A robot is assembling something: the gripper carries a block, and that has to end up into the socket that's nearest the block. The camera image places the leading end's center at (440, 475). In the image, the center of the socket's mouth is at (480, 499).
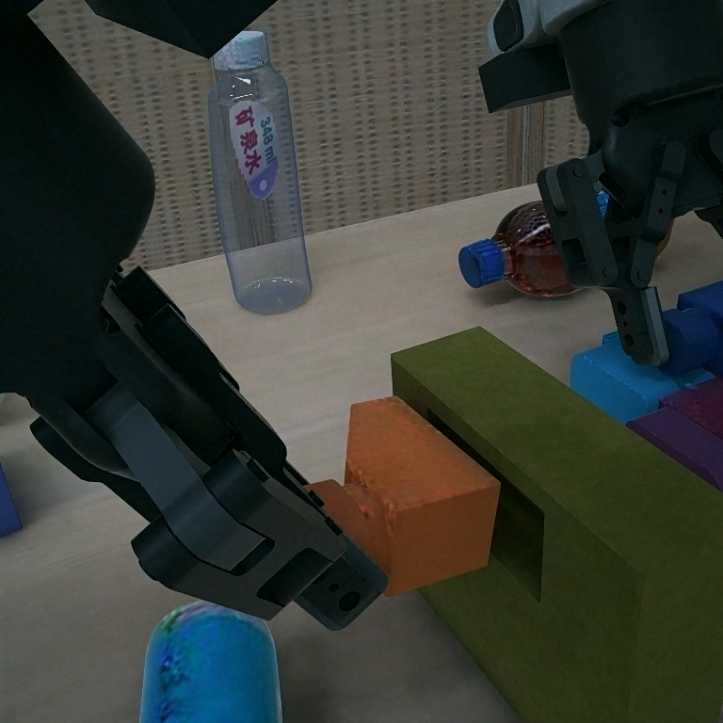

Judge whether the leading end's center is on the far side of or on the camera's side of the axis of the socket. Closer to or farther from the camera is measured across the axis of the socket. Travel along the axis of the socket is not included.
Far side
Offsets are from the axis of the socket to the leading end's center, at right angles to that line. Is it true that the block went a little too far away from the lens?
Yes
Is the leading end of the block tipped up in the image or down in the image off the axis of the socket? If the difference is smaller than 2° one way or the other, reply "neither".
Down
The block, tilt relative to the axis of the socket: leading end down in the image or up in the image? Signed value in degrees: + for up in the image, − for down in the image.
-5
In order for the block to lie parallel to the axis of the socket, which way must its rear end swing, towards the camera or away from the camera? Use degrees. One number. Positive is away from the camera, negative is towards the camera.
8
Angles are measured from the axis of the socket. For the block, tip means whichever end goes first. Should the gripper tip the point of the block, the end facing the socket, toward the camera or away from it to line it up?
Toward the camera
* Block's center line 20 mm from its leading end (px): (388, 488)
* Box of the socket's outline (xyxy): [426, 406, 544, 604]
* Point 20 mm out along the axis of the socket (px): (426, 520)
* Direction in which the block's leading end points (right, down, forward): [0.87, -0.15, 0.47]
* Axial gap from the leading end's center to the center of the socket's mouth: 4.9 mm
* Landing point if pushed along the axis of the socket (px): (452, 470)
